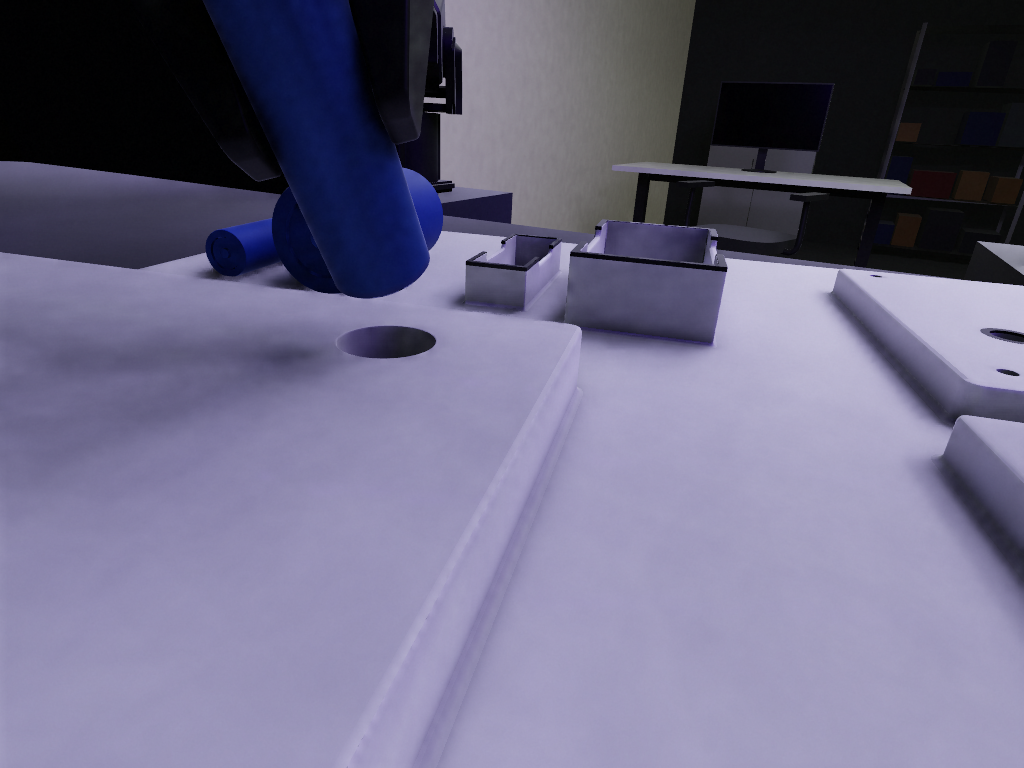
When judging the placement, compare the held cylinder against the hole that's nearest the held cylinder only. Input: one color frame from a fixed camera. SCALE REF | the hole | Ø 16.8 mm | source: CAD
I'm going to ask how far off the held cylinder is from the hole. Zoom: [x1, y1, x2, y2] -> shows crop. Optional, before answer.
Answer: [170, 0, 660, 490]
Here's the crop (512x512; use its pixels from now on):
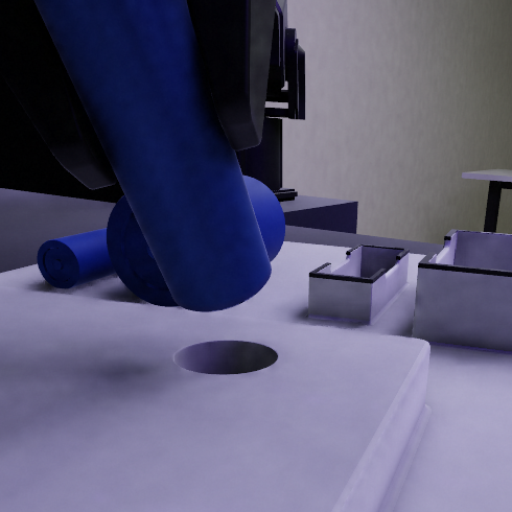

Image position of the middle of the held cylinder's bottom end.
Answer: (222, 282)

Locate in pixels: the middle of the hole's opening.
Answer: (226, 355)

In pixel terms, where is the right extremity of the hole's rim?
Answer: (277, 354)

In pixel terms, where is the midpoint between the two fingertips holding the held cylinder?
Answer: (181, 156)

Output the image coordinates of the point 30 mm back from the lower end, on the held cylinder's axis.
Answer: (145, 84)

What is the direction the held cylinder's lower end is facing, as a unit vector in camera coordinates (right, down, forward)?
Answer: [0.17, 0.69, 0.71]

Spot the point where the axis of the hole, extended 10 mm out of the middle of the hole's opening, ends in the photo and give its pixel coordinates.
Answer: (224, 296)

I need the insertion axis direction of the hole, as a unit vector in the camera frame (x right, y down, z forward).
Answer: [-0.05, 0.92, 0.40]

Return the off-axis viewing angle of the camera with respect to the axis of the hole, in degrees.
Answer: 71°

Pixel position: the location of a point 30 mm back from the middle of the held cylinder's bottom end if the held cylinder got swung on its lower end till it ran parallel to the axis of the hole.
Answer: (215, 68)

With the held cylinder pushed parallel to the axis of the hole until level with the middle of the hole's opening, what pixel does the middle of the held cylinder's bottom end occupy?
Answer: (225, 356)

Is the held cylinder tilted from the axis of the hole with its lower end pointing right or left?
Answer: right

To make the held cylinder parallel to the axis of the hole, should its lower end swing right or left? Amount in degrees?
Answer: left, 16°

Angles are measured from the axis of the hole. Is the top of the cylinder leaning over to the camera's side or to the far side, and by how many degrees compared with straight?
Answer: To the camera's side, 20 degrees.

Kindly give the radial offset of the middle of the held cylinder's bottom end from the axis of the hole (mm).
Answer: 0.3 mm
